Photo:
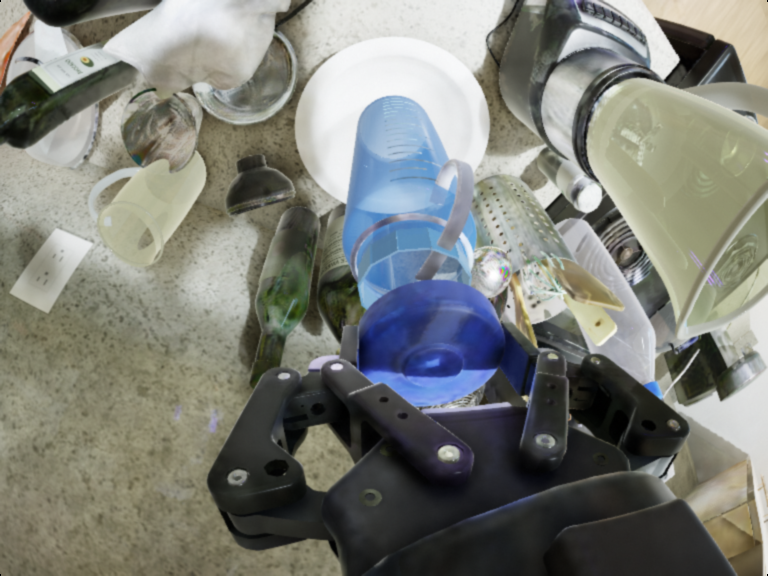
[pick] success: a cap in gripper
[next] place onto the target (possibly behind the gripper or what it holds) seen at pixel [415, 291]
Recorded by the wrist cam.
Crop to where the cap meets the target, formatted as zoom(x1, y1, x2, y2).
zoom(300, 210, 520, 430)
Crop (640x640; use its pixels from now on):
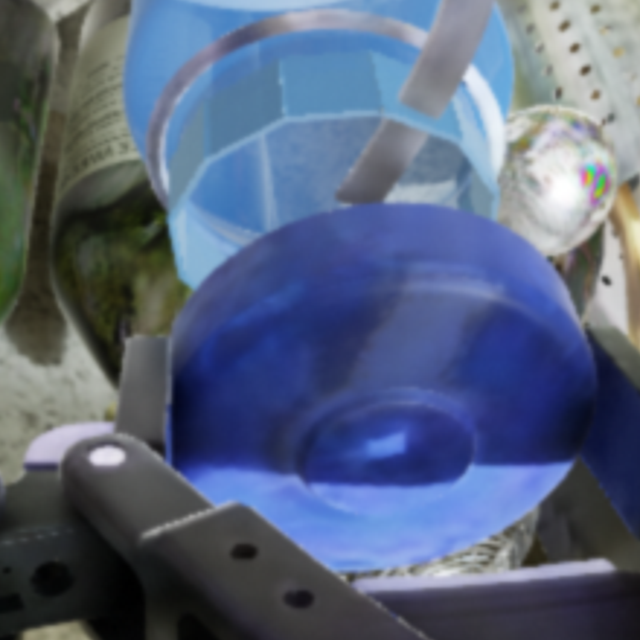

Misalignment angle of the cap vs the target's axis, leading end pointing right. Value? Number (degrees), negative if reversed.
-2.6

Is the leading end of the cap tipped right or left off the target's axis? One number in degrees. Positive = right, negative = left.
-2.6

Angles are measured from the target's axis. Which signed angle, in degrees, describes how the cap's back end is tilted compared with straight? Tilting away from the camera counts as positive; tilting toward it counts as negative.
-14.3°

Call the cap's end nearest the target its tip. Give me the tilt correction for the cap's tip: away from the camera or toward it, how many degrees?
Toward the camera, 14.3°
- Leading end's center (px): [375, 367]
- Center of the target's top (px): [335, 237]
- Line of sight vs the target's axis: 48.5 deg
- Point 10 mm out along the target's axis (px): [340, 276]
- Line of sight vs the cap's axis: 42.3 deg
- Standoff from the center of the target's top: 32.5 mm
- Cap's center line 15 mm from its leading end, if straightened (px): [385, 441]
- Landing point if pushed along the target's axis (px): [355, 231]
